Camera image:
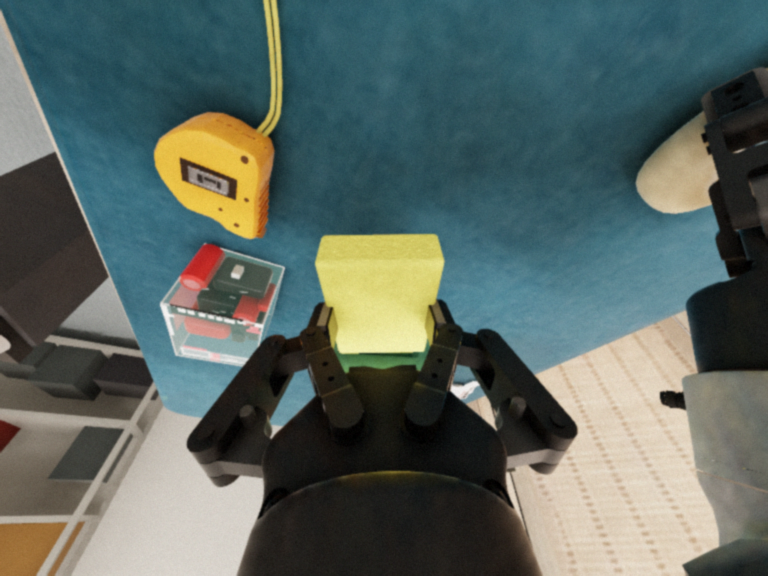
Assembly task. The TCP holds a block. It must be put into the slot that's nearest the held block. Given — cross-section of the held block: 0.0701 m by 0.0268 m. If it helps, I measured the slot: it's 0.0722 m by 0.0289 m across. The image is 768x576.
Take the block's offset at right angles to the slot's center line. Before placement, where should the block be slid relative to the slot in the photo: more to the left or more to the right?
It should be slid more to the left.

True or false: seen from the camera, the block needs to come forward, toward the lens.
False

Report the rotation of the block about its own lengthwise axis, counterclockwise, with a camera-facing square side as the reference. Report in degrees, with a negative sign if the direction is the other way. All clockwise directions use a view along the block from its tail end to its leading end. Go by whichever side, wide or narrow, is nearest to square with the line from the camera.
0

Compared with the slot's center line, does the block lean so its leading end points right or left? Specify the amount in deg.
10 deg right

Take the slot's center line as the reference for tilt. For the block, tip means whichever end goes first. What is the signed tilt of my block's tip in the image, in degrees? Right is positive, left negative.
10°

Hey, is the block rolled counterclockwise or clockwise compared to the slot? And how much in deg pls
0 deg

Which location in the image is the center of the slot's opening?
[378, 340]

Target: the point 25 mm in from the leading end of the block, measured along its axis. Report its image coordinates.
[381, 322]

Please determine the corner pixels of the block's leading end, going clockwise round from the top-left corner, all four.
[342, 327], [420, 326], [424, 352], [339, 354]

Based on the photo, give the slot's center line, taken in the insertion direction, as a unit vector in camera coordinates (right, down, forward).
[-0.16, 0.66, 0.74]

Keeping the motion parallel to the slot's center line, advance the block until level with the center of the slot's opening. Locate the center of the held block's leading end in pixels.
[379, 347]

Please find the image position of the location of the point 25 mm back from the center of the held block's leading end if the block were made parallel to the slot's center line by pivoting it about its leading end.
[386, 323]
